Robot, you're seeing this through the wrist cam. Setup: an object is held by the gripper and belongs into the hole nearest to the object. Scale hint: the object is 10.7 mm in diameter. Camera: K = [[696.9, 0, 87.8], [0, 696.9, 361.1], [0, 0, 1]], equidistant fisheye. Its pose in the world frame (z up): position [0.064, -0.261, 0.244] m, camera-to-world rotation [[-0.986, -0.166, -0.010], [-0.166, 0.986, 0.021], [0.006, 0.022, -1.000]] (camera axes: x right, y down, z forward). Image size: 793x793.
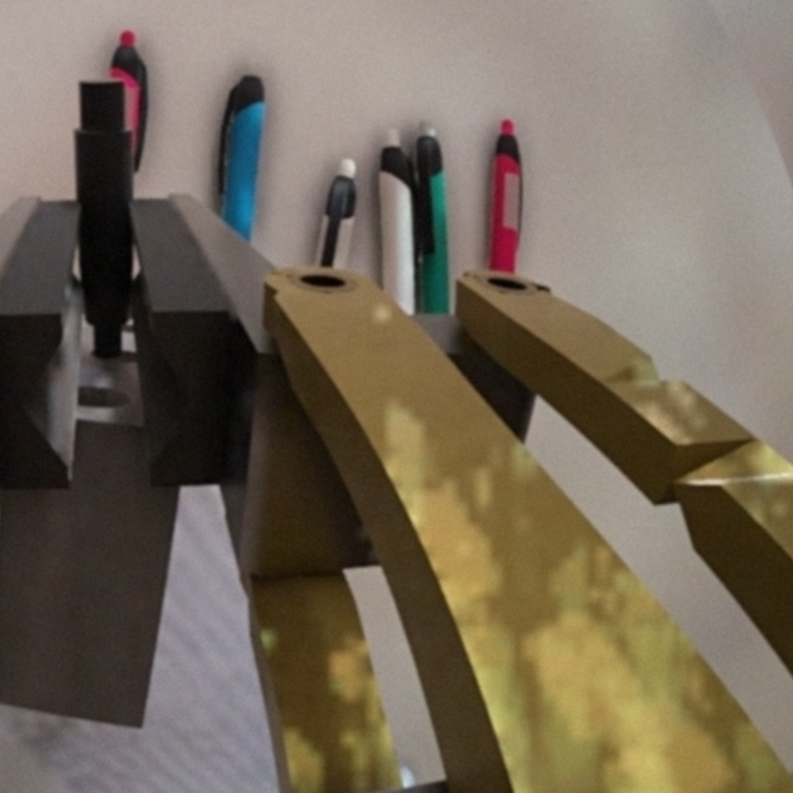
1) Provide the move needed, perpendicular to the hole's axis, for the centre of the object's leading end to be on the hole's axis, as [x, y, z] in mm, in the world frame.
[-2.3, -0.6, -1.8]
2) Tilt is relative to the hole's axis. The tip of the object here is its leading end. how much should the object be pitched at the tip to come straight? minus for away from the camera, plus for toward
+13°
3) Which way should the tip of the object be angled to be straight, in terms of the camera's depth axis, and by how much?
Toward the camera, 13°
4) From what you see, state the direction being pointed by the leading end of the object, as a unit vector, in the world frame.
[-0.18, 0.88, -0.43]
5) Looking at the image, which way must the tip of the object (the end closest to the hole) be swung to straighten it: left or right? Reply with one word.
left
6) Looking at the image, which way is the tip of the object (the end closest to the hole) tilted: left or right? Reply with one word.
right
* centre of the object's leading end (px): (108, 352)
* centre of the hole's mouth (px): (118, 355)
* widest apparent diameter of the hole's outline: 60 px
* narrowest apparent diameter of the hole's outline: 13 px
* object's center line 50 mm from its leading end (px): (102, 102)
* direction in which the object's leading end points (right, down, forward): [0.03, 0.89, 0.45]
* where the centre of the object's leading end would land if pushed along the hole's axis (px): (107, 356)
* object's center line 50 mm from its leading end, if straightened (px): (130, 104)
